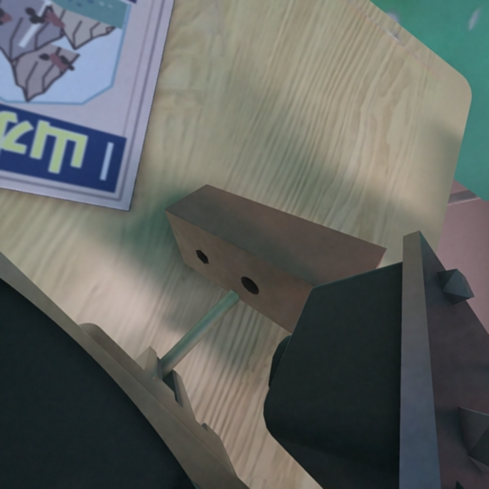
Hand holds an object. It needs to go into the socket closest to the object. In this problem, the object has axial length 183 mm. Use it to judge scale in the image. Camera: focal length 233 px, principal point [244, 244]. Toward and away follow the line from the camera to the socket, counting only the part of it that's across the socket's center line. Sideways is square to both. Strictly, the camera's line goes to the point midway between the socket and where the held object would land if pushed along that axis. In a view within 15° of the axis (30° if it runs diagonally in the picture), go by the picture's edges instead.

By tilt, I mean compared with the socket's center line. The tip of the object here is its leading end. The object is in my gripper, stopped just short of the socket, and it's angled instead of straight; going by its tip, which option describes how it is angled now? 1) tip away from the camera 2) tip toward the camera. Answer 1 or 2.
2
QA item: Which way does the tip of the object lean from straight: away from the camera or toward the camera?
The tip leans 13° toward the camera.
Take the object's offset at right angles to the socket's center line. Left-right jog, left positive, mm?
-1.9 mm
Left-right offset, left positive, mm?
1.9 mm
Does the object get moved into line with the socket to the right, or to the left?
right
